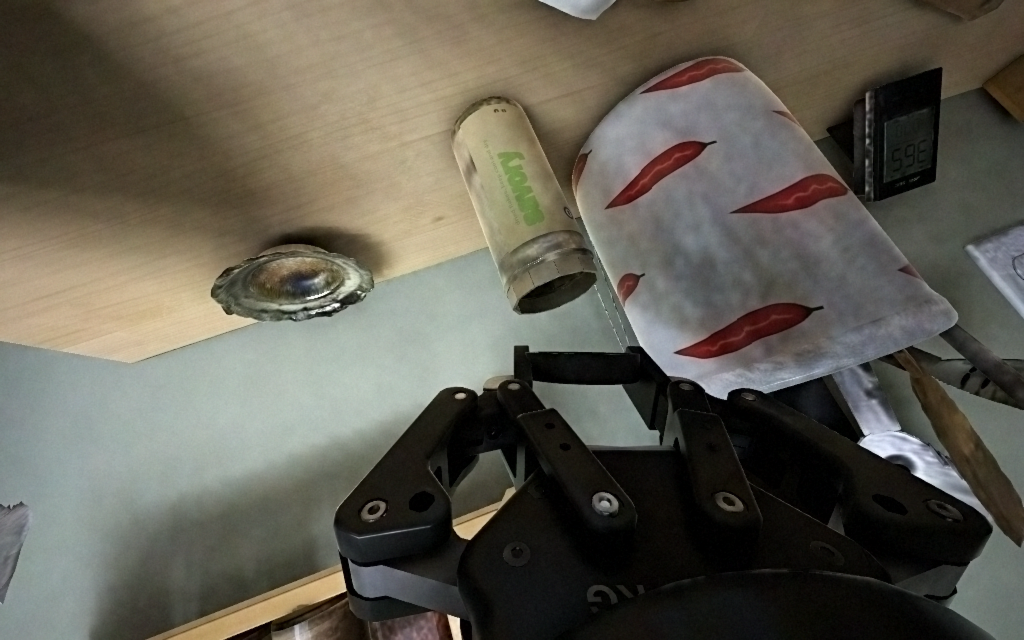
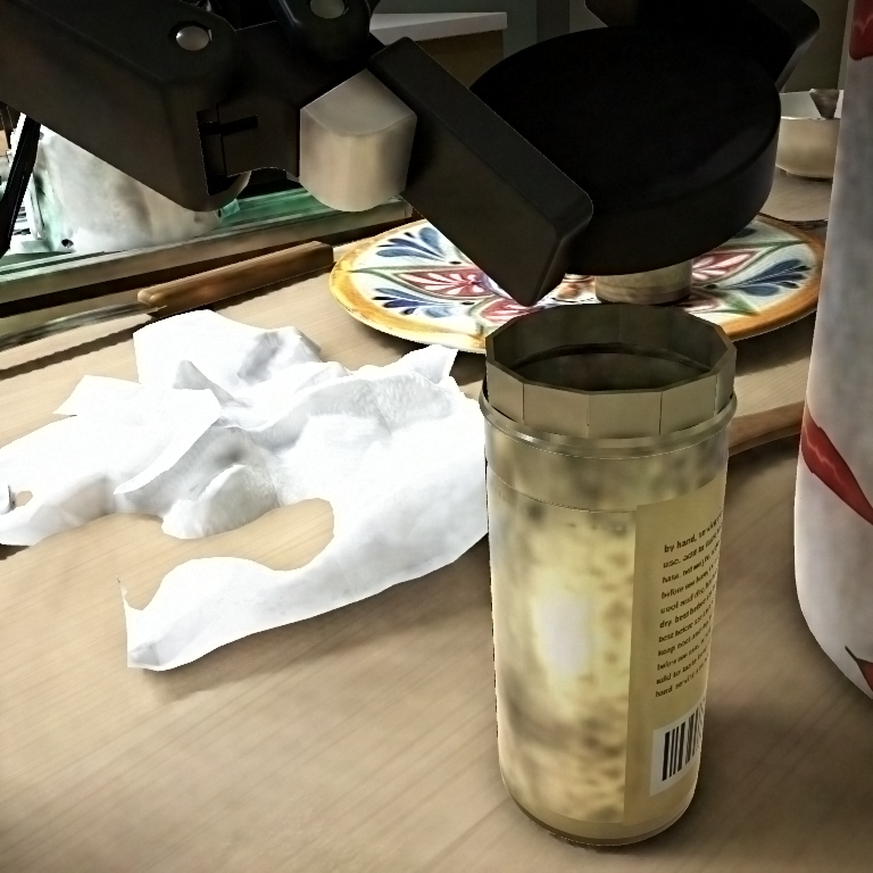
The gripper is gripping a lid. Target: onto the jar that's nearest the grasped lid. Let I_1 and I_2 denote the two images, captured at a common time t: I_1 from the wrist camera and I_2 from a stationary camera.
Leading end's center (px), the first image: [580, 352]
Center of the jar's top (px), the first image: [556, 294]
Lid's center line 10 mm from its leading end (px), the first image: [580, 375]
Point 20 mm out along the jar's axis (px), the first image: [572, 332]
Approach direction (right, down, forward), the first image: [-0.33, -0.90, 0.29]
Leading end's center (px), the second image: [611, 172]
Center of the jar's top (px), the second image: [606, 343]
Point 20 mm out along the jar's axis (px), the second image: [608, 232]
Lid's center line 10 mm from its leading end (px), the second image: [610, 117]
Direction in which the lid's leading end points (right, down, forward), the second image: [0.16, 0.62, 0.77]
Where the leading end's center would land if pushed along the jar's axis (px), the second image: [607, 343]
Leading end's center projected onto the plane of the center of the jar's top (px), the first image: [556, 294]
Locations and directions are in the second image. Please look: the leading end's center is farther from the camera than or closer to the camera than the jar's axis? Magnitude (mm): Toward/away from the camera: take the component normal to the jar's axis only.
Closer, 0.2 mm
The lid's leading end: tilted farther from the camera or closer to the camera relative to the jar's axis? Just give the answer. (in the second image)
Farther
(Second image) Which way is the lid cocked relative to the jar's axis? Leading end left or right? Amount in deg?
Right, 2°
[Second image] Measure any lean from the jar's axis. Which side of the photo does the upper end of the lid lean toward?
The left.
